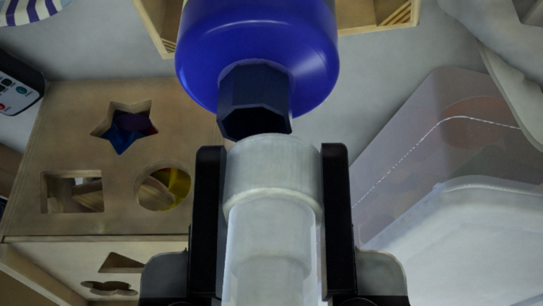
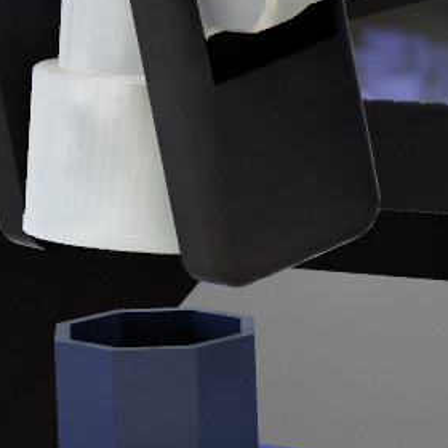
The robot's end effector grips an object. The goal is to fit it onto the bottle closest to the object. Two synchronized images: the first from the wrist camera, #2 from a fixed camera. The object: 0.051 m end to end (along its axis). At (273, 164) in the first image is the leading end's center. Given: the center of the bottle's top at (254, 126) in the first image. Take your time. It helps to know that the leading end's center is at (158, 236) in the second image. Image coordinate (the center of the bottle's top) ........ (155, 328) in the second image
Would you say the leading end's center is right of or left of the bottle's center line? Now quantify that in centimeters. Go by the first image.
0.56 cm right
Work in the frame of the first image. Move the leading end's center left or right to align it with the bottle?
Left
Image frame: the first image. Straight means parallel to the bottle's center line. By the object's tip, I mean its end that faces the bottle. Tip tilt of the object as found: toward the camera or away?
As found, the tip is tilted 6° away from the camera.
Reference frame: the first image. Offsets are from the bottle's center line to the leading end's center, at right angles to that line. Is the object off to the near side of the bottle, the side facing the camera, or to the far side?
far
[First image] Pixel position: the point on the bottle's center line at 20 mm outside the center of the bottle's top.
(252, 188)
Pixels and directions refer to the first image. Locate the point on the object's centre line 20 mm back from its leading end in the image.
(271, 227)
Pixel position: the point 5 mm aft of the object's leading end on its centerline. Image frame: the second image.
(161, 188)
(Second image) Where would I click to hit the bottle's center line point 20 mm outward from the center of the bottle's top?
(148, 138)
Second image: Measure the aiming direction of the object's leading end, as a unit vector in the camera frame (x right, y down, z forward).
[-0.05, 0.99, 0.10]
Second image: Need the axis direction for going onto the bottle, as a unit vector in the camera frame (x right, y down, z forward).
[0.04, 0.98, 0.17]
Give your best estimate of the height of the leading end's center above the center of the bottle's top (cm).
1.08
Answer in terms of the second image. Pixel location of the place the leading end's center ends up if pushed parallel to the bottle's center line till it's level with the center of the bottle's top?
(162, 340)
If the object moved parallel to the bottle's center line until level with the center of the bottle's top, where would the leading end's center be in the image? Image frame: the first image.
(274, 133)
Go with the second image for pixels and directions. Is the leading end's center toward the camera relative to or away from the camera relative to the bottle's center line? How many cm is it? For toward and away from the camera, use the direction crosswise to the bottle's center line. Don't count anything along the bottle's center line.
0.63 cm toward
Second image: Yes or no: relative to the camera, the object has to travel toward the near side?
No
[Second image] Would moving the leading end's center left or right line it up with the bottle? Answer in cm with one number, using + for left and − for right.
0.07
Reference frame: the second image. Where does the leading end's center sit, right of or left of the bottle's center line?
Right
